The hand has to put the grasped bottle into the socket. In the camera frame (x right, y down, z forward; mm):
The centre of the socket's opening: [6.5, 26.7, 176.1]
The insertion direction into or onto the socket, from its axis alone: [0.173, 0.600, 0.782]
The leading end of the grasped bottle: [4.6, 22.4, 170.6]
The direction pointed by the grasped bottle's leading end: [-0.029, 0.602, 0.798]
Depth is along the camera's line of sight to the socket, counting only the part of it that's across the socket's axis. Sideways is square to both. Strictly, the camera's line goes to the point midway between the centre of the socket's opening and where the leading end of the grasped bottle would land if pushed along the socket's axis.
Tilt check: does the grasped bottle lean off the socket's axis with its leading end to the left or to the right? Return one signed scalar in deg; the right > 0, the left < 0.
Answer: -11
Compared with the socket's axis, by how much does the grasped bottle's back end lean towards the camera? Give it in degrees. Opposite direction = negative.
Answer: 3
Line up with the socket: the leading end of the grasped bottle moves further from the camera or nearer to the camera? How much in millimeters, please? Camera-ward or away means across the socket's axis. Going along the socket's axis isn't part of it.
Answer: 0.3 mm nearer
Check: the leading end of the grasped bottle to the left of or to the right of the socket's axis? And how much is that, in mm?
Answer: 0.6 mm left
